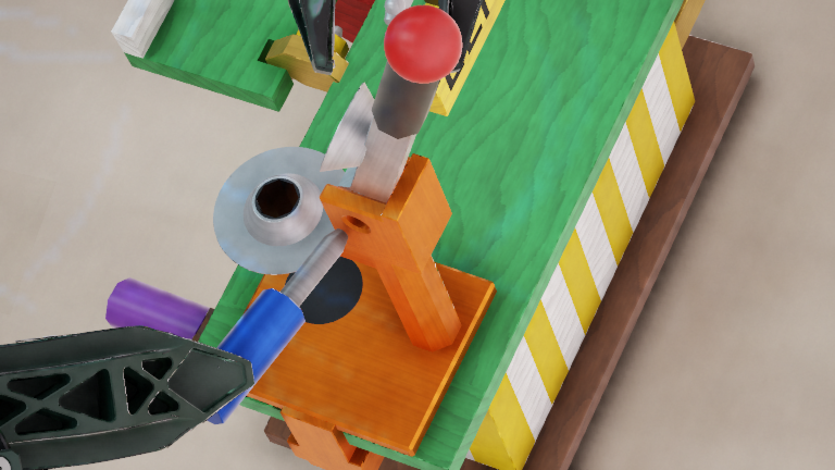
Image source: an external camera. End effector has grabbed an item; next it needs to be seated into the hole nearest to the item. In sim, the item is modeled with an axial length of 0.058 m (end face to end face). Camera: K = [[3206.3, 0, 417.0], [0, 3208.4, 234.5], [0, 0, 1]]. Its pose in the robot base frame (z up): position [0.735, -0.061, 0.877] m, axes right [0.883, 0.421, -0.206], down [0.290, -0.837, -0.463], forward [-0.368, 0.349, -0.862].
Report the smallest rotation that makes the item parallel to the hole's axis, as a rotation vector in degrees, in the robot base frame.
[7, 0, 9]
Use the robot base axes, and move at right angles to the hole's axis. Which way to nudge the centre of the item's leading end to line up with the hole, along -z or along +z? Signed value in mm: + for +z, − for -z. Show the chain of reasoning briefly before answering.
Move right ≈ 2.0 mm, along [0.91, 0.01, -0.41]
Move to the far side ≈ -7.7 mm, along [-0.41, 0.01, -0.91]
z: 2.0 × -0.41 + -7.7 × -0.91 = 6.2 mm
Final answer: 6.2
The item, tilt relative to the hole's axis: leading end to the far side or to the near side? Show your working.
If it were straight, the item would be seen about 71° from end-on
It's seen about 69° from end-on
Its back end leans 71 - 69 = 2° to the near side, so its leading end points to the far side
Final answer: far side
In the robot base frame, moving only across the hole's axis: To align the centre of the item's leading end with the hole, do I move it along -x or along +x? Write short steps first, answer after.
Move right ≈ 2.0 mm, along [0.91, 0.01, -0.41]
Move to the far side ≈ -7.7 mm, along [-0.41, 0.01, -0.91]
x: 2.0 × 0.91 + -7.7 × -0.41 = 5.0 mm
Final answer: +x
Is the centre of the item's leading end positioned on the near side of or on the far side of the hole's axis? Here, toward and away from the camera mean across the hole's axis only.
far side
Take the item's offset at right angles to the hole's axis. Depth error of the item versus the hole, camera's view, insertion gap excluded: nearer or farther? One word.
farther
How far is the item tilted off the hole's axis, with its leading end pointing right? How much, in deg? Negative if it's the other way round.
11
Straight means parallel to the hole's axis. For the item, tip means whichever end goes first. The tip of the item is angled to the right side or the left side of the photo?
It is angled to the right side.
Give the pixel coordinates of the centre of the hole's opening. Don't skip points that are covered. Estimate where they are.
(356, 224)
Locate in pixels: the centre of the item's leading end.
(342, 232)
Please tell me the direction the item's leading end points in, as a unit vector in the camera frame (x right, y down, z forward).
[0.57, -0.73, 0.38]
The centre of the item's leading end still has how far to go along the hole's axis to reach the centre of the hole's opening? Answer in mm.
0.9 mm
